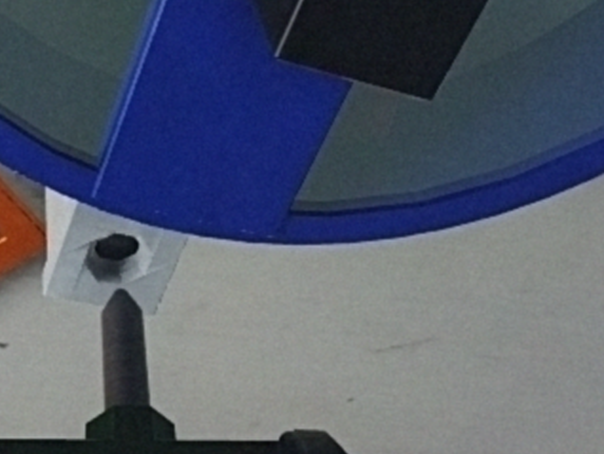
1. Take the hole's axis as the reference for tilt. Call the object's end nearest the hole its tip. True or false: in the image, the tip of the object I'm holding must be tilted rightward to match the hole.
False

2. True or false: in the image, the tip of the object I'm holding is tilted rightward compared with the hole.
True
